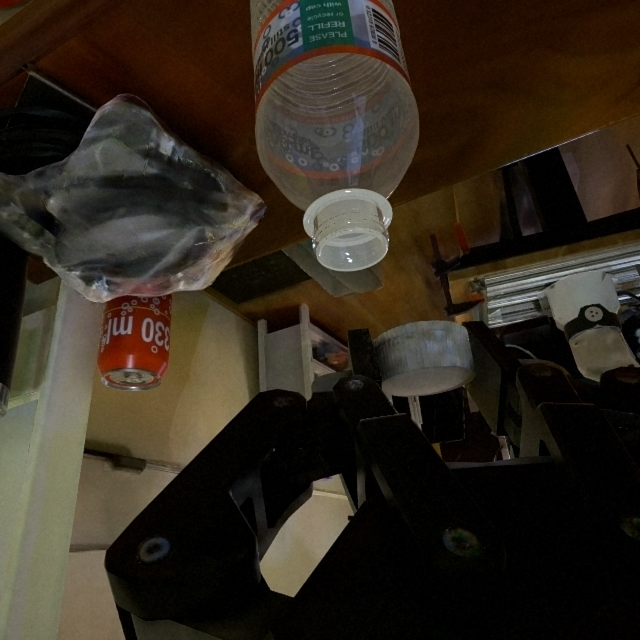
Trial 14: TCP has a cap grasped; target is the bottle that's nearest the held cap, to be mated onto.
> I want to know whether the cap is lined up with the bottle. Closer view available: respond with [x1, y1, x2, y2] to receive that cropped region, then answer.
[270, 170, 550, 450]
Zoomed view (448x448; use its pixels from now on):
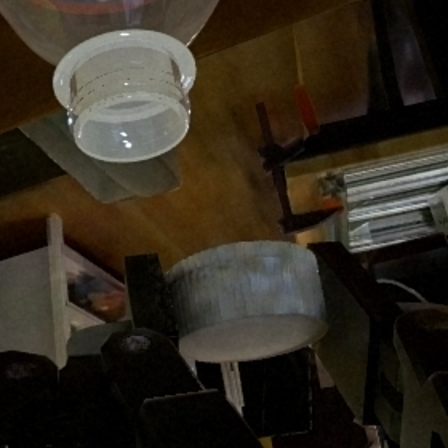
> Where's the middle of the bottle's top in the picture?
(131, 132)
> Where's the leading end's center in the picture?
(238, 271)
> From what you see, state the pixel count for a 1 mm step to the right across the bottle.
4.6
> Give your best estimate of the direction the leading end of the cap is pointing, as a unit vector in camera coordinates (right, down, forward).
[-0.08, -0.90, 0.43]
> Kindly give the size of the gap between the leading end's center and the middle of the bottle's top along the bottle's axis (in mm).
34.0 mm
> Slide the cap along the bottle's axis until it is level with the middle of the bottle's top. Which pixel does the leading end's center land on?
(212, 130)
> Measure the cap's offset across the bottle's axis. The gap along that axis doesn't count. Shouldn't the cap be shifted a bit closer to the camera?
Yes
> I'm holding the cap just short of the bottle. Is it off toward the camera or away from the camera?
It's off away from the camera.
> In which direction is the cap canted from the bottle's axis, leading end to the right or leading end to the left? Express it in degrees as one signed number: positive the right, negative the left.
0
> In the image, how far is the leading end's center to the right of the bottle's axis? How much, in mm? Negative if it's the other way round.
17.3
